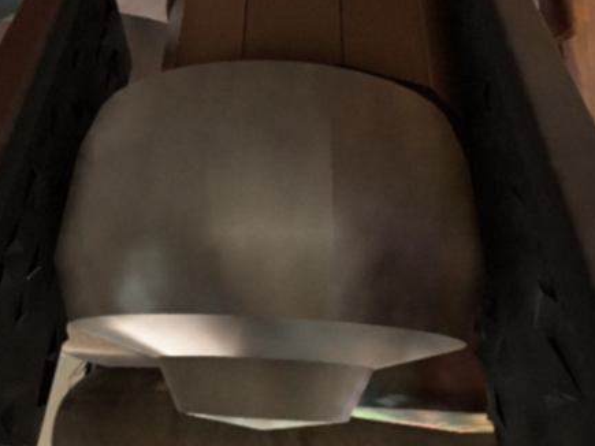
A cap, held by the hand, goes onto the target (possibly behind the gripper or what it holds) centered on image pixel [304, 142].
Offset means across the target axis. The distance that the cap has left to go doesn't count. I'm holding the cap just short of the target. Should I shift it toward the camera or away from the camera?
I should shift it away from the camera.

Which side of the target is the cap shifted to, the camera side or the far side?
The camera side, 1.8 mm.

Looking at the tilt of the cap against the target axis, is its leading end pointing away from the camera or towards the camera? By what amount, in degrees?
towards, 1.1°
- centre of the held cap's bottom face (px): (271, 149)
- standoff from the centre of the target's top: 1.7 mm
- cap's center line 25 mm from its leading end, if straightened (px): (262, 401)
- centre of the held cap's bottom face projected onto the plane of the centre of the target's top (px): (271, 135)
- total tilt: 1.1°
